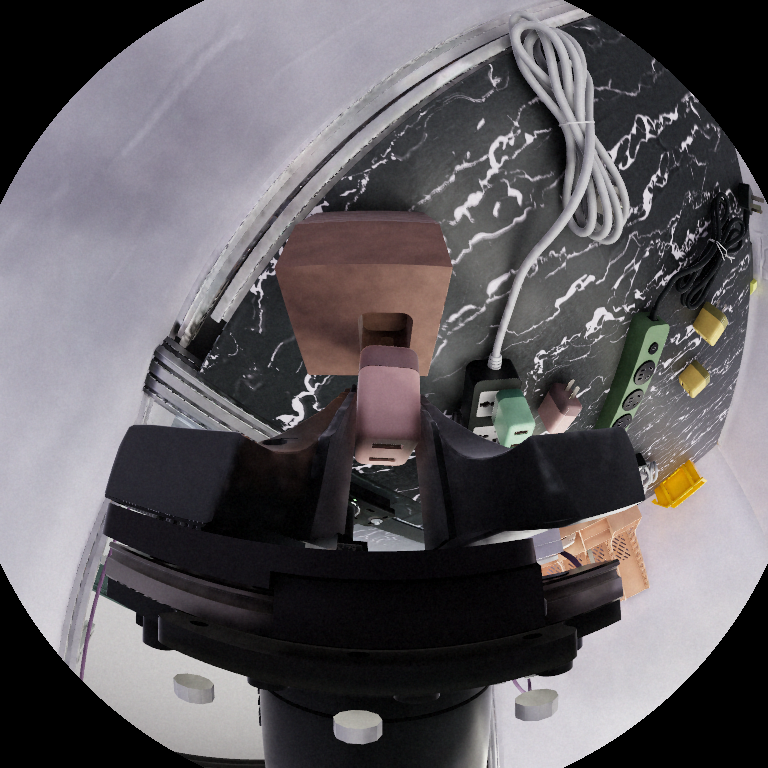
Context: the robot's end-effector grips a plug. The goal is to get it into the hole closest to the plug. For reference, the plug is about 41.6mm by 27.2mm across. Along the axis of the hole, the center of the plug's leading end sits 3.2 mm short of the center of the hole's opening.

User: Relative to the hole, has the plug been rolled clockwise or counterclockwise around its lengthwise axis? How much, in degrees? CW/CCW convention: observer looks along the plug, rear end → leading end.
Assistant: 6° clockwise

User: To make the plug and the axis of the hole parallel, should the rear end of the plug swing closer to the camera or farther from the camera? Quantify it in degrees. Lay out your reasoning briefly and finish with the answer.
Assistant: Leading end at (385, 345)
50 mm back along its center line: (384, 430)
If it were straight, that would be at (385, 431)
The difference has a component of 0.3 px closer to the camera
At about 0.86 px/mm, that's 0.3 / 0.86 = 0.3 mm
Its rear end leans asin(0.3 / 50) = 0° that way
Final answer: 0°

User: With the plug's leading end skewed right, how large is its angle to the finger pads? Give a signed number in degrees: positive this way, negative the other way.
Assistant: 1

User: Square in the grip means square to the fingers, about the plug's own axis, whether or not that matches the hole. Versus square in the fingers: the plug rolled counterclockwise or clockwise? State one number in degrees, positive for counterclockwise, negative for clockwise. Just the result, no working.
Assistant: -8

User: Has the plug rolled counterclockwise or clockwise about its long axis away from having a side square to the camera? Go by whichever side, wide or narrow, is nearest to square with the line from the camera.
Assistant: clockwise
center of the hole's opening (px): (384, 340)
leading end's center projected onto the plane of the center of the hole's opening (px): (385, 340)
